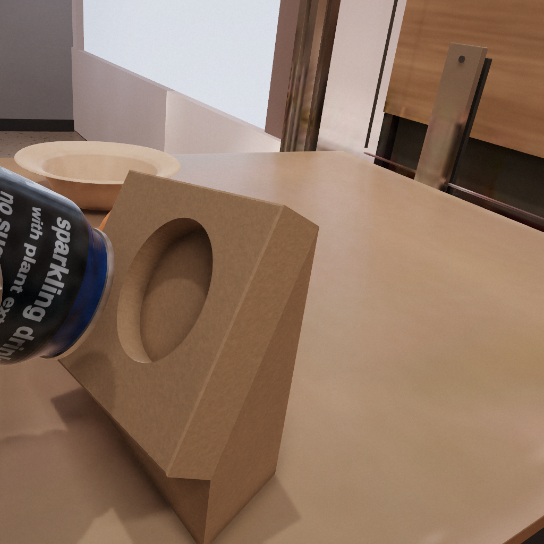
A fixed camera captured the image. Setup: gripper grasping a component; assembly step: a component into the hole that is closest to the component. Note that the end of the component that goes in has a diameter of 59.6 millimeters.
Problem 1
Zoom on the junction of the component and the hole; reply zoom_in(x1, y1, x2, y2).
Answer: zoom_in(0, 170, 290, 460)
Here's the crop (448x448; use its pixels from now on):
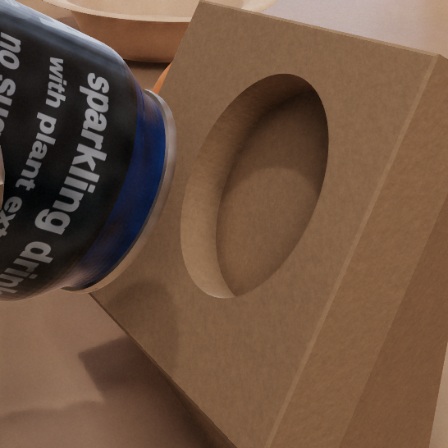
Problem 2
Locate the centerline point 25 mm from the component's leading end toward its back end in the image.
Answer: (17, 157)
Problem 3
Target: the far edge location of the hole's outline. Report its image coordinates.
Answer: (193, 165)
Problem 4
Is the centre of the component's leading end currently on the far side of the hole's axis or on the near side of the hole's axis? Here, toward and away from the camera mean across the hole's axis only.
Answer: Far side
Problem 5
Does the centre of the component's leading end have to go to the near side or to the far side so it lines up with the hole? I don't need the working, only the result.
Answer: Near side
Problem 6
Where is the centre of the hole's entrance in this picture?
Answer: (248, 182)
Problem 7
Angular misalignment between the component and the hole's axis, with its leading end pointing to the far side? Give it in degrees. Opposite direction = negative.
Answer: 4.1
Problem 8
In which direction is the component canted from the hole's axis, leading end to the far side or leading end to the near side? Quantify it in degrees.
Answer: Far side, 4.1 degrees
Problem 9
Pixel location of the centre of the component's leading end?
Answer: (110, 189)
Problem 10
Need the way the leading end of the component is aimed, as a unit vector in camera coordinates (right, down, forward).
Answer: [0.60, 0.33, 0.73]
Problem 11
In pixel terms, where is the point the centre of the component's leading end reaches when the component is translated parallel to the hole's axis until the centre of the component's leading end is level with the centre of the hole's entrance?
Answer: (189, 214)
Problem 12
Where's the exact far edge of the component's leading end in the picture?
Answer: (65, 171)
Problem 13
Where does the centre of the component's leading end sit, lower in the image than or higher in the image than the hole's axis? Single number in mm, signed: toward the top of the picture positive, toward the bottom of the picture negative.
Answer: -13.2
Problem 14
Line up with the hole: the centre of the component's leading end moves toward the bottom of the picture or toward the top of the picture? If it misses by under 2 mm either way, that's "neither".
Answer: Up
